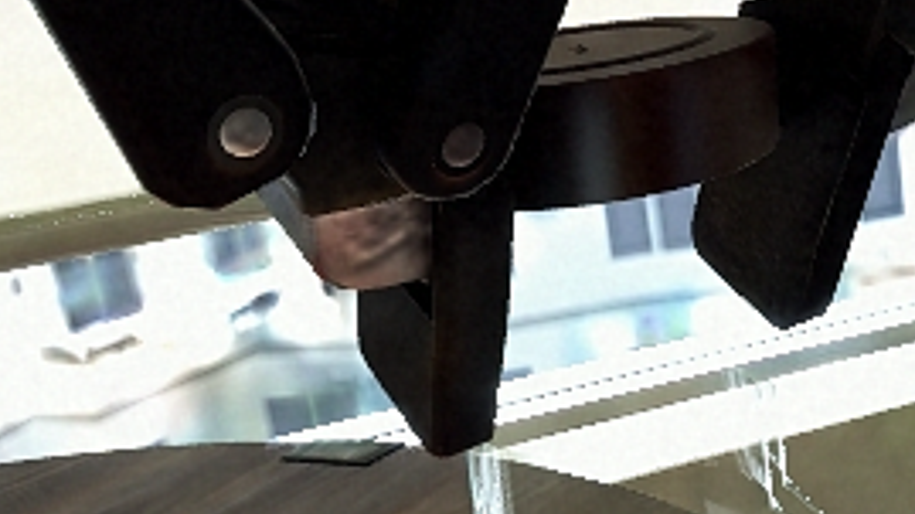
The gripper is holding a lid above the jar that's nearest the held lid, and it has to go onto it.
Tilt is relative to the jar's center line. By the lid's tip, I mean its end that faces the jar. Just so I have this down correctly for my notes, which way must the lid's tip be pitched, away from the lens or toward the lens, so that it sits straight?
Toward
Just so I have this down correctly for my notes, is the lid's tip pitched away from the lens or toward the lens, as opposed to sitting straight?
Away
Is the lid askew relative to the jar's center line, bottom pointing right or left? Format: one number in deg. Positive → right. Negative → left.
-1
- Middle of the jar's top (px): (616, 406)
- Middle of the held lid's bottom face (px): (586, 156)
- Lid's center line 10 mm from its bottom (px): (576, 70)
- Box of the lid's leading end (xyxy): [399, 112, 778, 212]
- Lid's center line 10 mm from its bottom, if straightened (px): (574, 69)
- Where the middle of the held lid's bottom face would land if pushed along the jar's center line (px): (622, 404)
